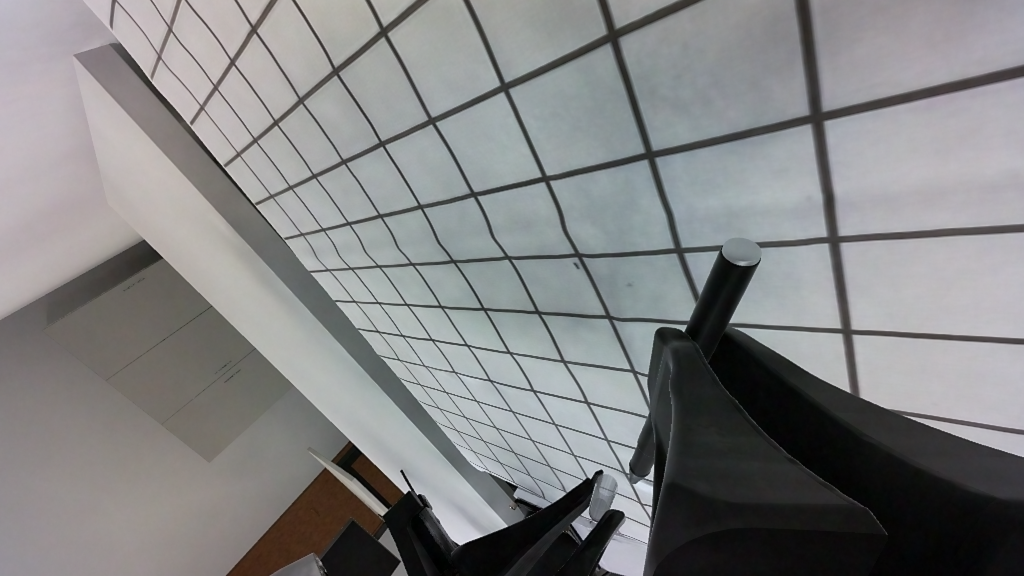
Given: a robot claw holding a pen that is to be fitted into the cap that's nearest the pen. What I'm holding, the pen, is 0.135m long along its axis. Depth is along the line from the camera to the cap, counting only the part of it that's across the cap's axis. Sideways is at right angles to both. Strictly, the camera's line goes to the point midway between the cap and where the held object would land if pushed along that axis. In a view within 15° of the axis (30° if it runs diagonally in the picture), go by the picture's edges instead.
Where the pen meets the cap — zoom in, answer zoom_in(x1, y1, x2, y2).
zoom_in(590, 440, 690, 540)
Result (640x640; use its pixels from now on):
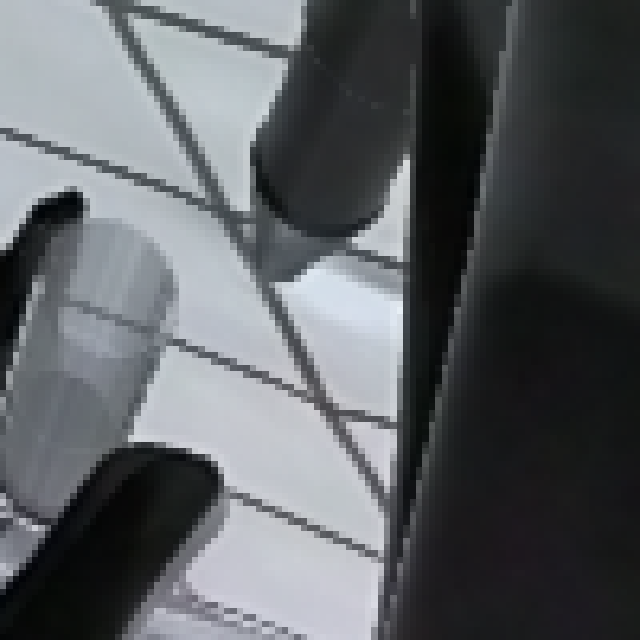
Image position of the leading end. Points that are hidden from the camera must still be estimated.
(277, 258)
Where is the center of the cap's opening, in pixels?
(108, 289)
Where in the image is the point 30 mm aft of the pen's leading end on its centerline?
(362, 78)
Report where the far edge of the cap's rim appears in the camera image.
(132, 230)
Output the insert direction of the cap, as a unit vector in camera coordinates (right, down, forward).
[0.05, 0.67, 0.74]
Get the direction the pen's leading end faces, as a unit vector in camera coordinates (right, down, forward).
[0.04, 0.68, 0.73]
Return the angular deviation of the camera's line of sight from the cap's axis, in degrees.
19.7°
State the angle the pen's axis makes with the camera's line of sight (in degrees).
22.5°
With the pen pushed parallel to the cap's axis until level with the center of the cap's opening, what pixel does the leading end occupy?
(262, 291)
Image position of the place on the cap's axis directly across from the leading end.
(119, 255)
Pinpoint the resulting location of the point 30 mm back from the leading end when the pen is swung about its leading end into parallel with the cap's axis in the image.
(357, 84)
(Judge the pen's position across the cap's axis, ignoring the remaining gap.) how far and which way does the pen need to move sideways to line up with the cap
9.3 mm left
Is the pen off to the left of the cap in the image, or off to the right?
It's off to the right.
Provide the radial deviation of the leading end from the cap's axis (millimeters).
10.6 mm
